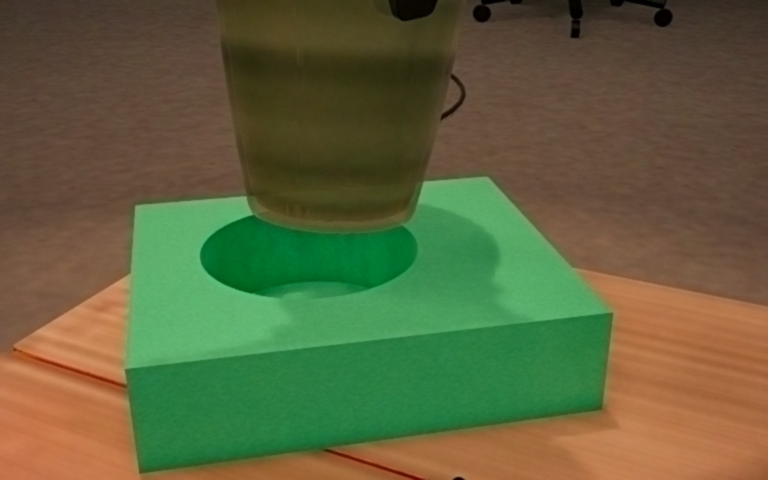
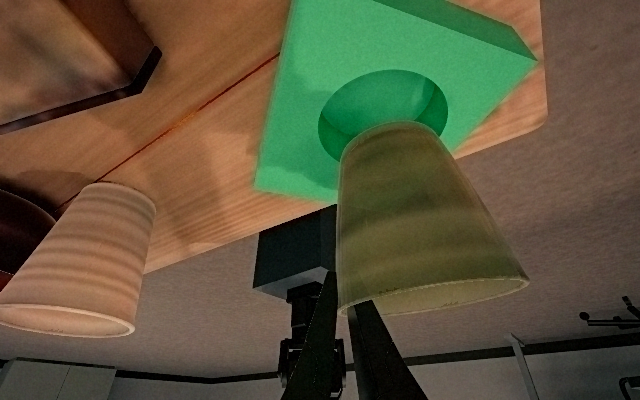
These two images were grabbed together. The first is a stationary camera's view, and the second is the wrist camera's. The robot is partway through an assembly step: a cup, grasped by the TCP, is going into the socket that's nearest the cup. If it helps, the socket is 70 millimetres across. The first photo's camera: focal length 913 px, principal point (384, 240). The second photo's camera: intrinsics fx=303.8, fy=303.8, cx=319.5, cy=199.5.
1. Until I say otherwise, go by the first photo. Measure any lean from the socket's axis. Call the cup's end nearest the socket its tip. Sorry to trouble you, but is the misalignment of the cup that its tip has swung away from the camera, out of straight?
No
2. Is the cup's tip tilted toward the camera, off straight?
Yes.
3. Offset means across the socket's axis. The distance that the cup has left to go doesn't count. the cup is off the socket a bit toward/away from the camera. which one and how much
away, 8.2 mm
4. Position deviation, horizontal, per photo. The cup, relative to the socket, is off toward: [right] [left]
Right
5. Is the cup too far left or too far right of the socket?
right
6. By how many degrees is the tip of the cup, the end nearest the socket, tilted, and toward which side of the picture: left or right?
4° to the left
